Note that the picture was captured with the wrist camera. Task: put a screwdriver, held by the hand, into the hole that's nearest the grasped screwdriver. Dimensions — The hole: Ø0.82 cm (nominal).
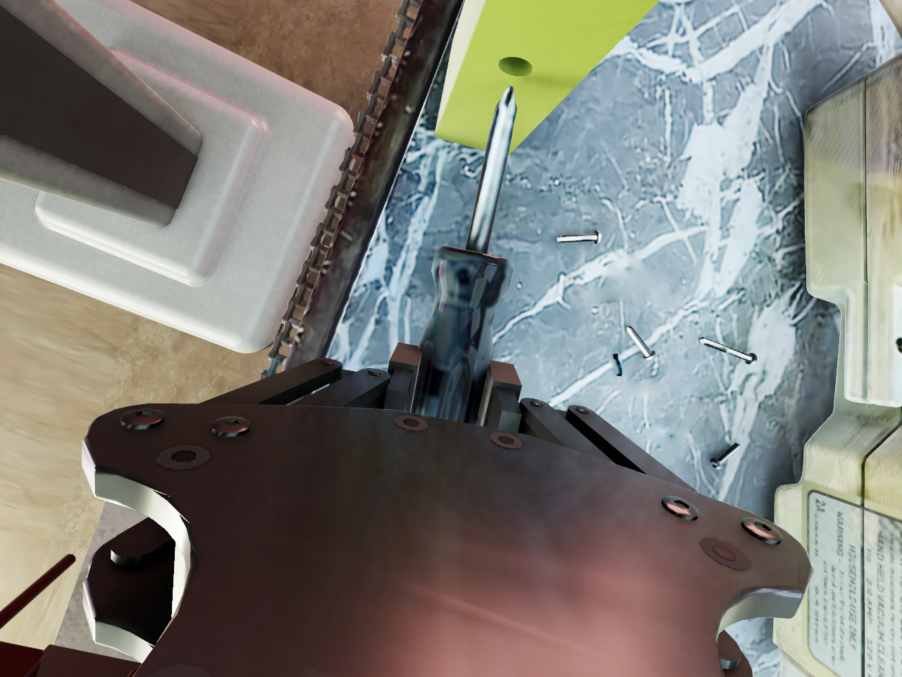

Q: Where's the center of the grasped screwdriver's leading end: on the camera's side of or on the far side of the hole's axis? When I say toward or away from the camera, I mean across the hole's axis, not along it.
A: Far side
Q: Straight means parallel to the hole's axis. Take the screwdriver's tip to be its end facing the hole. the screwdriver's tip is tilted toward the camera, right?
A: yes
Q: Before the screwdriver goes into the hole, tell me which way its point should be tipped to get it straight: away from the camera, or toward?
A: Away
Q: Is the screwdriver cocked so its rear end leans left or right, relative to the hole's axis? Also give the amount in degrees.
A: 0°
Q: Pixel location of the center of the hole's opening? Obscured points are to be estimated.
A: [515, 66]
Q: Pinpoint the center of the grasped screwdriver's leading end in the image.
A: [510, 86]
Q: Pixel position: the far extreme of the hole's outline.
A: [513, 75]
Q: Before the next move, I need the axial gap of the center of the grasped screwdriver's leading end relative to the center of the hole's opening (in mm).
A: 2.6
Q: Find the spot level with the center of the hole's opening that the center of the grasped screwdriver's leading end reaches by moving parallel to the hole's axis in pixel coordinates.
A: [512, 76]
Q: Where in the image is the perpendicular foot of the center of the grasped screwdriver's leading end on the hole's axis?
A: [513, 78]
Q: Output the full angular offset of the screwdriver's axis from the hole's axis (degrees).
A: 7
